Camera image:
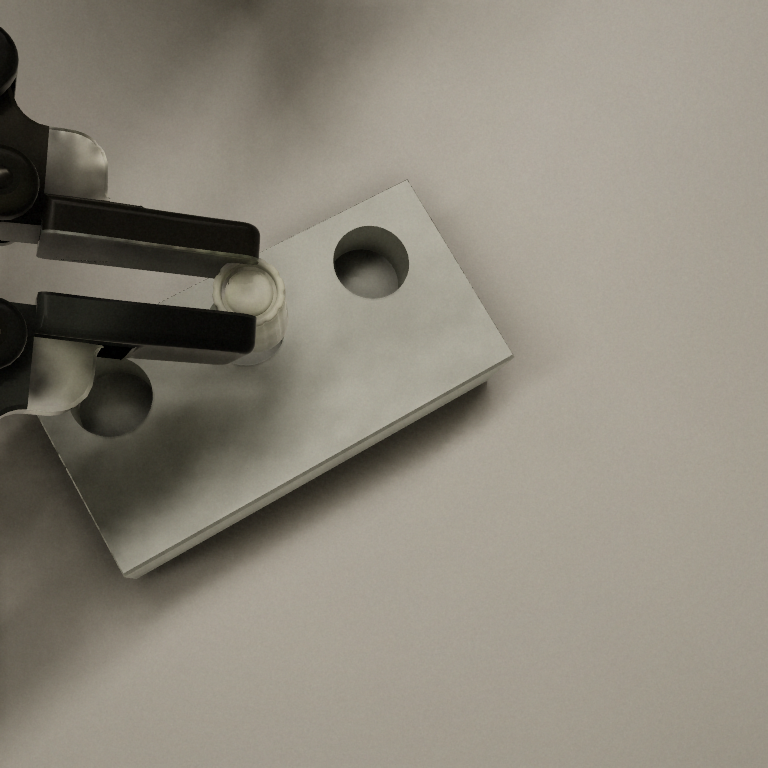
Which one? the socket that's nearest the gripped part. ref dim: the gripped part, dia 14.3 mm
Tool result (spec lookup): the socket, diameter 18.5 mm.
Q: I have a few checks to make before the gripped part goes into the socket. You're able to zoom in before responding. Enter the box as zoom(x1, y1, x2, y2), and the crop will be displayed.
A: zoom(180, 220, 390, 430)
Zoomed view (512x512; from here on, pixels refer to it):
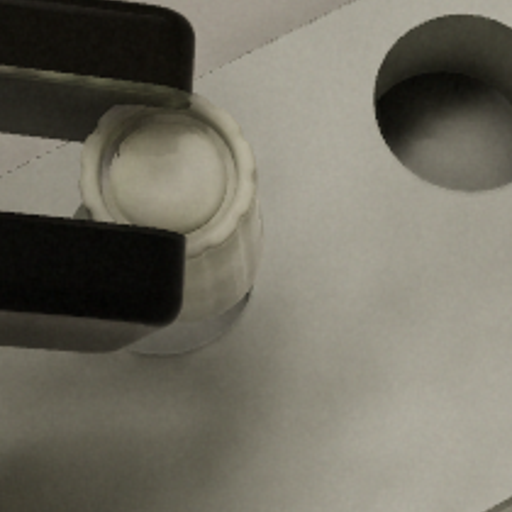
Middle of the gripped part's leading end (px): [182, 242]
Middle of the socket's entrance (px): [159, 260]
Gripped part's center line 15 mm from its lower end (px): [174, 208]
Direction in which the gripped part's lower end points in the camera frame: [-0.09, 0.12, 0.99]
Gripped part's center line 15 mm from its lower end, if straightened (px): [185, 192]
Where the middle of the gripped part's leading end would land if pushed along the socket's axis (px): [178, 302]
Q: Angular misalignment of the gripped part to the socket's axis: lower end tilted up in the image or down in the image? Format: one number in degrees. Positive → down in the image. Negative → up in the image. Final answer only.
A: -5
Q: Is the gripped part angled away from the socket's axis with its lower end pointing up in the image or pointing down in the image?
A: Up
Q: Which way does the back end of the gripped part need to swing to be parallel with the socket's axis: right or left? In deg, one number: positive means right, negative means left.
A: 3
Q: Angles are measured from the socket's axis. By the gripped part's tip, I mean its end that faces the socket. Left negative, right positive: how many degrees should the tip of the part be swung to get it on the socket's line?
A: -3°
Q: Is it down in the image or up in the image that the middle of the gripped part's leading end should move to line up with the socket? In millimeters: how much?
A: 4.1 mm up
